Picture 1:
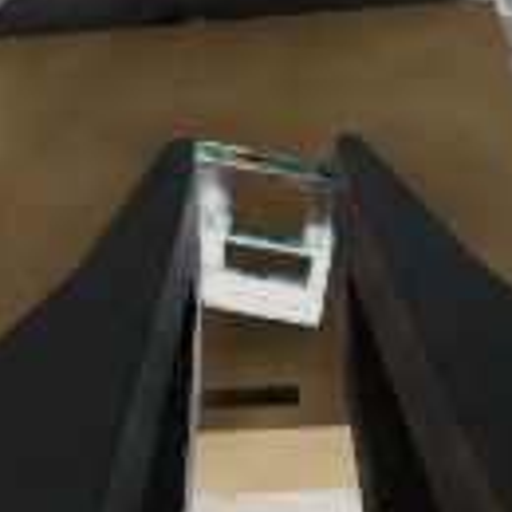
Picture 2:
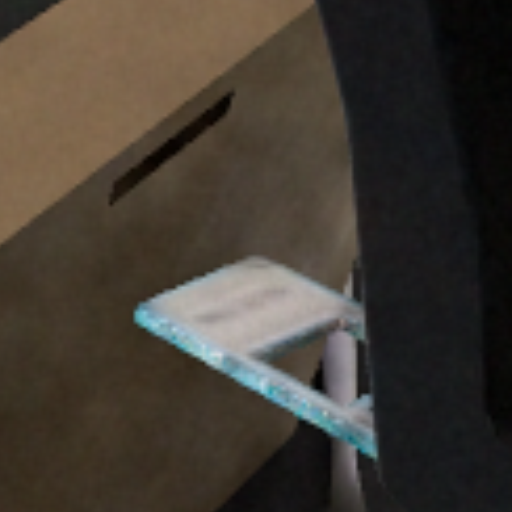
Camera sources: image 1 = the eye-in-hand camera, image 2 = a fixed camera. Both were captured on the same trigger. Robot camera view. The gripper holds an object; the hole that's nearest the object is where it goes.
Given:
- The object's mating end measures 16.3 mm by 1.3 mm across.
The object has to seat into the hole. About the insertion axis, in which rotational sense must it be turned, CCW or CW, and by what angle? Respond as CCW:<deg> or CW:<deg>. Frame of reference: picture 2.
CCW:10

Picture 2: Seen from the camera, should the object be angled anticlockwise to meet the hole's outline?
Yes

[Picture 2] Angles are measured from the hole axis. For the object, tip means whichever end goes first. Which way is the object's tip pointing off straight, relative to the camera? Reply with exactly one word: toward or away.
away

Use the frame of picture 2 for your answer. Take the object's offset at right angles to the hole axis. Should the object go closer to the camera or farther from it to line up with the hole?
Closer

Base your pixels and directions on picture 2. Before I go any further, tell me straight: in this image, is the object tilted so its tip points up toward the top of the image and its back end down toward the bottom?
No

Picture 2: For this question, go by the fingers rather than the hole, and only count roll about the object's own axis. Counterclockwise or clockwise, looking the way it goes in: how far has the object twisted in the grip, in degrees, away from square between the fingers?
clockwise, 12 degrees

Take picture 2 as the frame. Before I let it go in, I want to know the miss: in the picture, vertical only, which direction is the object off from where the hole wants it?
Down

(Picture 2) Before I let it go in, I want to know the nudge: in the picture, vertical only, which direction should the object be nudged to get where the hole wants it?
Up

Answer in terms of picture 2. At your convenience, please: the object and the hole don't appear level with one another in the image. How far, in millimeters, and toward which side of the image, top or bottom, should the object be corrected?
Toward the top, 8.9 mm
